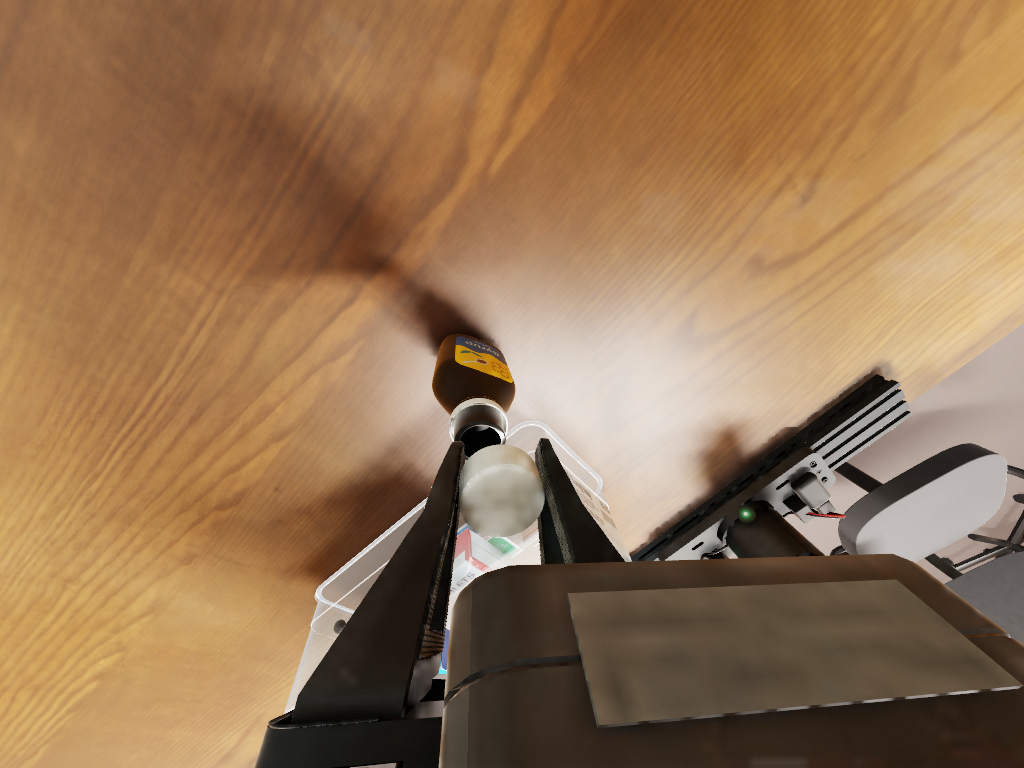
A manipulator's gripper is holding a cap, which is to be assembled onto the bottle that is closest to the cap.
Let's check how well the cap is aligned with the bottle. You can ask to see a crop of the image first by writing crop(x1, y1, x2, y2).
crop(410, 370, 590, 550)
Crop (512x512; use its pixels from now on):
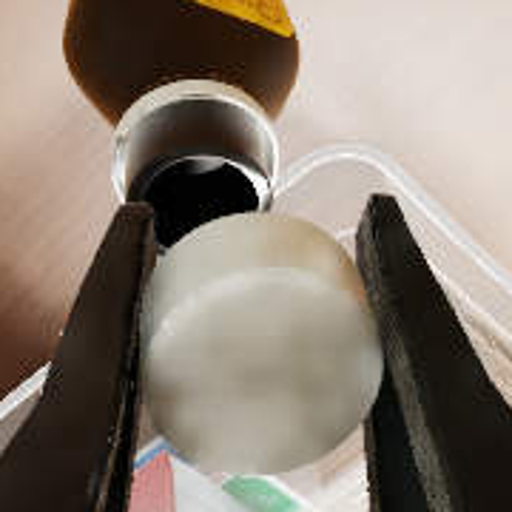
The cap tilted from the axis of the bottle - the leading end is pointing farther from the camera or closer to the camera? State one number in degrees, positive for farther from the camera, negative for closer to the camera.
10.8
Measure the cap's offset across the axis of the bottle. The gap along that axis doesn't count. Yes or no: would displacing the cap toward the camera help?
No
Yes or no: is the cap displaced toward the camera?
Yes
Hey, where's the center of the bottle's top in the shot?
[200, 207]
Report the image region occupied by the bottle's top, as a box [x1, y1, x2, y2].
[125, 145, 273, 266]
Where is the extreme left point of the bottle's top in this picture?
[124, 218]
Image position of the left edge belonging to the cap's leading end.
[140, 332]
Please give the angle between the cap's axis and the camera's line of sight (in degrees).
32.5 degrees
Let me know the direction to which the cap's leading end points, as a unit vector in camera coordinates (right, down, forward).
[-0.13, -0.26, 0.96]
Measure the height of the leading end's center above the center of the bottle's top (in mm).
30.8 mm
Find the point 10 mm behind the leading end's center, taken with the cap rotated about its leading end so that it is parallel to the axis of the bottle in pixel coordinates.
[262, 370]
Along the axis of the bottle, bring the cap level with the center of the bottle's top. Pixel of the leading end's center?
[232, 183]
